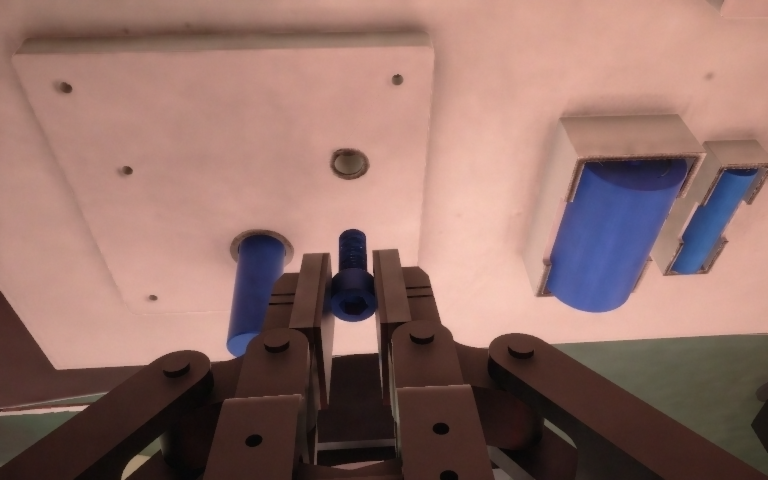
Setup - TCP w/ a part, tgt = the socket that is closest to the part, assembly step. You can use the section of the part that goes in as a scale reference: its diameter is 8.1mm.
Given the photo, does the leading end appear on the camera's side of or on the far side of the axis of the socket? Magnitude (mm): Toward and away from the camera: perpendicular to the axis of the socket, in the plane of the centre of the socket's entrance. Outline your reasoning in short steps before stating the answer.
Leading end at (352, 238), socket at (348, 164)
Gap along the axis ≈ 23.3 mm
Pushed straight in, it lands at (349, 187)
Its miss has a component of 23.2 px away from the camera
Scale that way ≈ 2.44 px/mm
Offset = 23.2 / 2.44 = 9.5 mm
Final answer: far side, 9.5 mm

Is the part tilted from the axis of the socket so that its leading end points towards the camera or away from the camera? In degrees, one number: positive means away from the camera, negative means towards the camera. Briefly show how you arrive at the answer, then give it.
If it were straight, the part would be seen about 45° from end-on
It's seen about 39° from end-on
Its tail end leans 45 - 39 = 6° towards the camera, so its leading end points away from the camera
Final answer: 6
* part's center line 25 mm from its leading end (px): (353, 297)
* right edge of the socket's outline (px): (363, 163)
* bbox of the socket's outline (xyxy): [334, 152, 362, 175]
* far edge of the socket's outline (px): (349, 175)
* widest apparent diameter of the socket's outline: 28 px
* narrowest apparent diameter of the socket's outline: 22 px
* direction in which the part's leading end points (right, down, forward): [-0.05, -0.63, 0.78]
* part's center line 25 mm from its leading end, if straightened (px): (355, 305)
